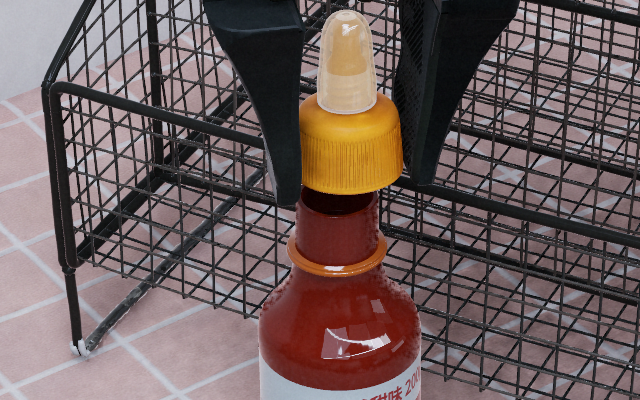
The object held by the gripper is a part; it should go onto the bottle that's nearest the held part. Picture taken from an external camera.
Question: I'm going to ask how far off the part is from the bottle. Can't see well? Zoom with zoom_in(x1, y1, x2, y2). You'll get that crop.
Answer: zoom_in(170, 0, 540, 370)
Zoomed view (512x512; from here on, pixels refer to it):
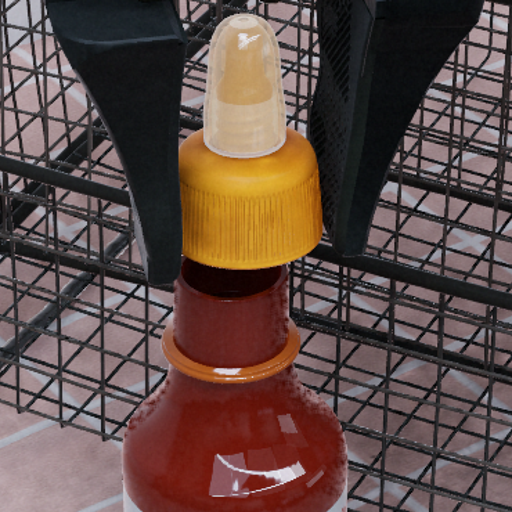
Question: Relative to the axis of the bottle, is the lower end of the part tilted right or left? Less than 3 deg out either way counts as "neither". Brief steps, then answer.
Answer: Lower end at [245, 233]
30 mm back along its center line: [242, 104]
If it were straight, that would be at [245, 110]
The difference has a component of 2.2 px left
At about 4.88 px/mm, that's 2.2 / 4.88 = 0.5 mm
Its top leans asin(0.5 / 30) = 1° that way, so its lower end points right
So: neither
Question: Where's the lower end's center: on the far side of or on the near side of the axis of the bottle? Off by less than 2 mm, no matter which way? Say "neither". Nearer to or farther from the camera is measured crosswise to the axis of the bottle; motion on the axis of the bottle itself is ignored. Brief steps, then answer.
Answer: Lower end at [245, 233], bottle at [231, 269]
Gap along the axis ≈ 12.3 mm
Pushed straight on, it lands at [245, 282]
Its miss has a component of 13.1 px to the near side
Scale that way ≈ 2.6 px/mm
Offset = 13.1 / 2.6 = 5.0 mm
So: near side
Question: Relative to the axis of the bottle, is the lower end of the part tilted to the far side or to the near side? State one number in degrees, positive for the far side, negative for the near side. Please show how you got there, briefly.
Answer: If it were straight, the part would be seen about 57° from end-on
It's seen about 62° from end-on
Its top leans 62 - 57 = 5° to the far side, so its lower end points to the near side
So: -5
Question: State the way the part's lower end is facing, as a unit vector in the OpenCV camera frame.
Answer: [0.03, 0.88, 0.48]
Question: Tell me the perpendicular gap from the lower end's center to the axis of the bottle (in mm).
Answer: 5.9 mm
